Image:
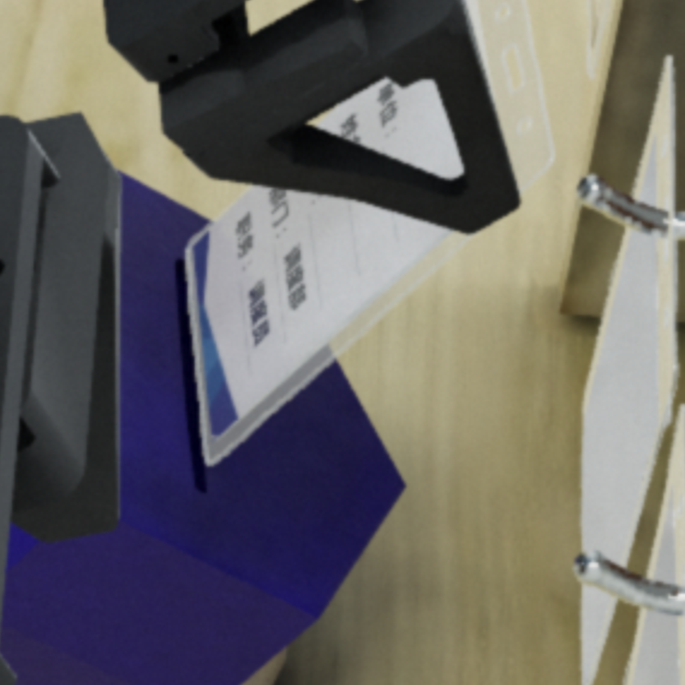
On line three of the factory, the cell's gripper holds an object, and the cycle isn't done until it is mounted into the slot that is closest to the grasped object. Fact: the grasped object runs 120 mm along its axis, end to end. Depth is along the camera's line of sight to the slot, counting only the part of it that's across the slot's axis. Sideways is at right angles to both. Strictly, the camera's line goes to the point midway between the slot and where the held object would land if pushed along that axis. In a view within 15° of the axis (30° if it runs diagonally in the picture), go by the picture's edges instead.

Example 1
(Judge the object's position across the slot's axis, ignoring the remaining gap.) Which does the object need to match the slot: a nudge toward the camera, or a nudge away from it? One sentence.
It needs a nudge away from the camera.

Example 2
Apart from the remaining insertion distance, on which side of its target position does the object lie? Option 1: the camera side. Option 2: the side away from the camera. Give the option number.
1

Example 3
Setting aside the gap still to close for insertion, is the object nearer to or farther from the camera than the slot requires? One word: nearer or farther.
nearer
